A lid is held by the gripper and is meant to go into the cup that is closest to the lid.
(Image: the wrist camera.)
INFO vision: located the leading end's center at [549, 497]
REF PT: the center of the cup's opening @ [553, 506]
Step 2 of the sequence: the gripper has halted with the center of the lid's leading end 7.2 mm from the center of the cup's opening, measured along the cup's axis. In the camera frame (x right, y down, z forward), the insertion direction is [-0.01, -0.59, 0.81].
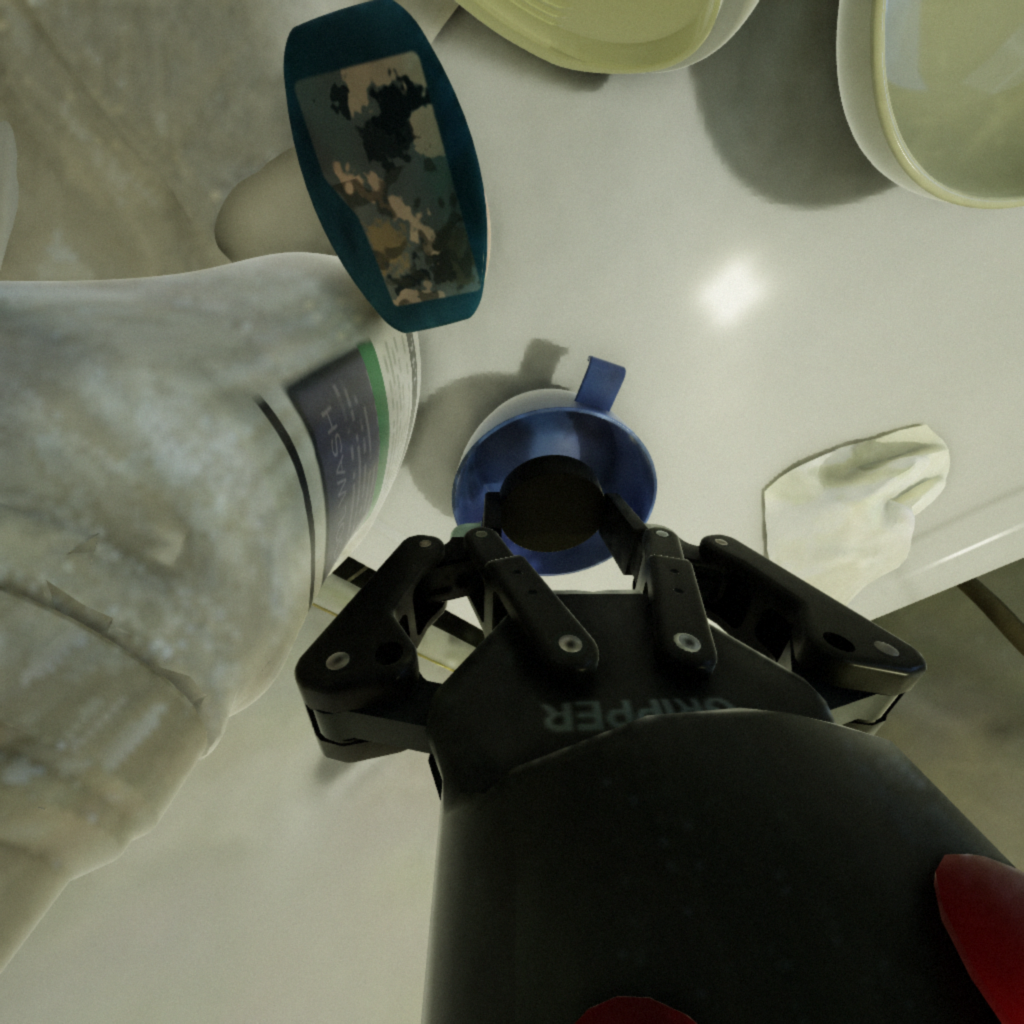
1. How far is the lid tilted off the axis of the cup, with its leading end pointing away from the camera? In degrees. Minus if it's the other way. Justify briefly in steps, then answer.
If it were straight, the lid would be seen about 34° from end-on
It's seen about 40° from end-on
Its tail end leans 40 - 34 = 6° further from the camera, so its leading end points nearer to the camera
Final answer: -6

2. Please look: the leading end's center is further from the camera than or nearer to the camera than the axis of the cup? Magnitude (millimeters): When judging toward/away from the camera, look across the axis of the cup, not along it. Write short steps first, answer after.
Leading end at [549, 497], cup at [553, 506]
Gap along the axis ≈ 7.2 mm
Pushed straight in, it lands at [547, 489]
Its miss has a component of 17.6 px nearer to the camera
Scale that way ≈ 1.61 px/mm
Offset = 17.6 / 1.61 = 10.9 mm
Final answer: Nearer, 10.9 mm

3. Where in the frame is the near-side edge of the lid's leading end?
[541, 455]

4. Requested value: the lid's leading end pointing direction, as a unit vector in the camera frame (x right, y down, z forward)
[-0.04, -0.67, 0.74]
